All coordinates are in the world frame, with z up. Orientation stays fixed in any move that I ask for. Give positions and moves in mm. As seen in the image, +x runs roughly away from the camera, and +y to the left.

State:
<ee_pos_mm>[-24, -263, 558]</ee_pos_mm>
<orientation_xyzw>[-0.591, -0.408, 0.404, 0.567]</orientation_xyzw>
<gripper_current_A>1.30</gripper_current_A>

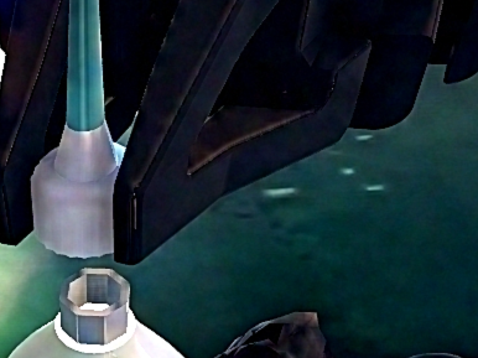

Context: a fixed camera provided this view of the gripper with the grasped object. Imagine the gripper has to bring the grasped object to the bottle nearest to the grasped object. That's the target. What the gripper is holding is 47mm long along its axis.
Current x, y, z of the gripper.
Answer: [-24, -263, 558]
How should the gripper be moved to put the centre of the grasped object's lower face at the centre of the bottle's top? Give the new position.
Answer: [-22, -264, 541]
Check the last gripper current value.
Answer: 1.30 A
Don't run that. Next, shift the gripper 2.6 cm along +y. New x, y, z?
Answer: [-24, -237, 558]
